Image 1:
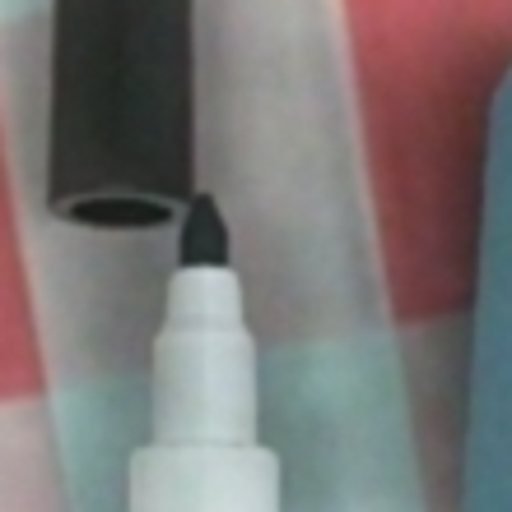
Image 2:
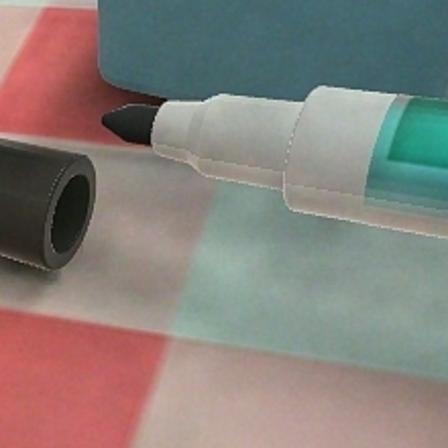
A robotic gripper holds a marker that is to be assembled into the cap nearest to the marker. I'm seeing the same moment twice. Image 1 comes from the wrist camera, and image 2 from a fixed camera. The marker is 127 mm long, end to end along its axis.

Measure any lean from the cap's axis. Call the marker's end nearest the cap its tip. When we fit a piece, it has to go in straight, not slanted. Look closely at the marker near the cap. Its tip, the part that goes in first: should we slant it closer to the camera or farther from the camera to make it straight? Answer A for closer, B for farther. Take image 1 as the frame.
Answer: A

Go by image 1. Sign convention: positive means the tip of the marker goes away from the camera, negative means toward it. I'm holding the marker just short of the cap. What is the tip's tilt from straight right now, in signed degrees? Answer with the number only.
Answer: 4

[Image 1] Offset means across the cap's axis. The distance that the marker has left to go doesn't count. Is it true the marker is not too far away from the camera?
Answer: Yes

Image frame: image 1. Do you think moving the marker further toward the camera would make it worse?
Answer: Yes
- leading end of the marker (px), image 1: (204, 193)
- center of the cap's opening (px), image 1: (121, 212)
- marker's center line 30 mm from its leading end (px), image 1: (204, 490)
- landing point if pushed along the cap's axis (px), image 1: (204, 187)
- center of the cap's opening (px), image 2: (70, 214)
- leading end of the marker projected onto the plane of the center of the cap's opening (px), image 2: (98, 118)

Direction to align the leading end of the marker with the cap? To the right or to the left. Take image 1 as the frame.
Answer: left

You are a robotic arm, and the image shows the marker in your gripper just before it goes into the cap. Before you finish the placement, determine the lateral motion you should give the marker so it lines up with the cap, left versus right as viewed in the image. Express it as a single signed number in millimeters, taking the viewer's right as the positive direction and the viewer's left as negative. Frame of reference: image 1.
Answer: -8.5 mm
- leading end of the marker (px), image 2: (102, 119)
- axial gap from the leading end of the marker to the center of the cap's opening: 0.6 mm
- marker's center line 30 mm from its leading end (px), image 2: (335, 153)
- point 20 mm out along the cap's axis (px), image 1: (119, 400)
